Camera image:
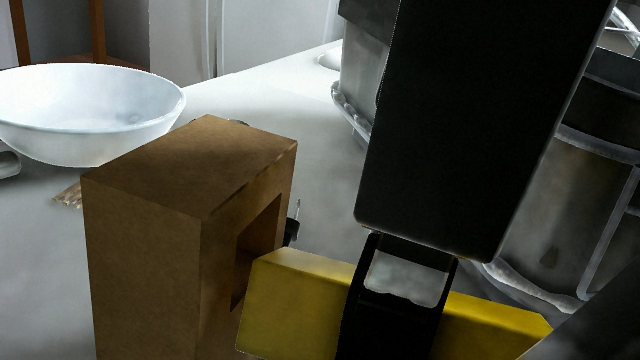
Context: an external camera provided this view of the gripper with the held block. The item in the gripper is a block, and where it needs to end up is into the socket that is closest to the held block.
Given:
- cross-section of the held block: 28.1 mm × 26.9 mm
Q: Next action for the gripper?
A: Swing the block's tail end 5° toward the bottom of the picture, pivoting on its leading end. Twist it 25° anticlockwise, as seen from its tail end. Move the block 0.0122 m toward the top of the picture and 0.0041 m away from the viewer. Then slide it straight in.

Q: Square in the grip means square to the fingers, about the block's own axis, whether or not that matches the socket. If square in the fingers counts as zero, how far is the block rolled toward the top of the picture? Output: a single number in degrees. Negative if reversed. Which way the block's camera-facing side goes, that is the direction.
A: +6

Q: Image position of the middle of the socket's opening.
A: (257, 250)

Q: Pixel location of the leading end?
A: (260, 293)

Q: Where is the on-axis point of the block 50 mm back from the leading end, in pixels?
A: (421, 340)

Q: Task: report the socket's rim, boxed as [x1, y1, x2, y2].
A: [229, 191, 282, 314]

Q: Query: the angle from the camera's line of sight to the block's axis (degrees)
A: 73°

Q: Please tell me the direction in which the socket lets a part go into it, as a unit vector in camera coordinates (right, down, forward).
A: [-0.93, -0.29, 0.24]

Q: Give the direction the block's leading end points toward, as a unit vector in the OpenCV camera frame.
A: [-0.95, -0.21, 0.24]

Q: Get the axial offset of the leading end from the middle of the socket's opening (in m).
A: 0.0077 m

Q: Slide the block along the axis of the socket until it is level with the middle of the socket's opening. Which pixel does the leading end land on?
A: (238, 284)

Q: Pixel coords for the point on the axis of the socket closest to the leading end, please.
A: (278, 257)
